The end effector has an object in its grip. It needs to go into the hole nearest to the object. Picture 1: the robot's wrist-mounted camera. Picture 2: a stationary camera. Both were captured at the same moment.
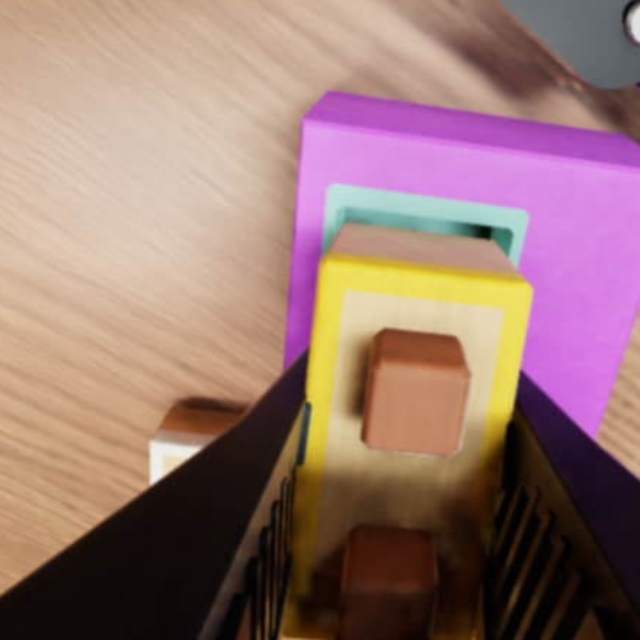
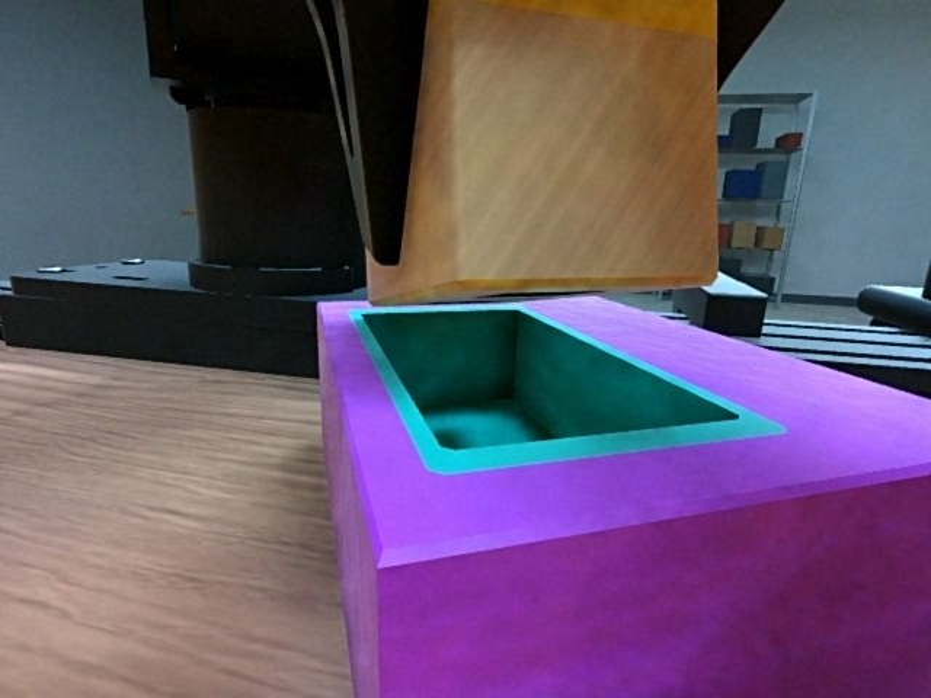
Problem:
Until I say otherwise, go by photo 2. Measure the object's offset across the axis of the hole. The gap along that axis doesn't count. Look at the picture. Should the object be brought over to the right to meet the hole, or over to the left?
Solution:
right
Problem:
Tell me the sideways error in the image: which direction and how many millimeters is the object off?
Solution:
Left, 0.8 mm
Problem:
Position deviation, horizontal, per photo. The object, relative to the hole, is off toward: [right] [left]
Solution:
Left
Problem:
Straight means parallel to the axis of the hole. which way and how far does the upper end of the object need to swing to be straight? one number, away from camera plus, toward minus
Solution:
-11°
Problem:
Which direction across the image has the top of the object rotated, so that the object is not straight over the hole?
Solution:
Left
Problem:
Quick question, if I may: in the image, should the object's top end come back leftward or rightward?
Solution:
It should come back 4° rightward.
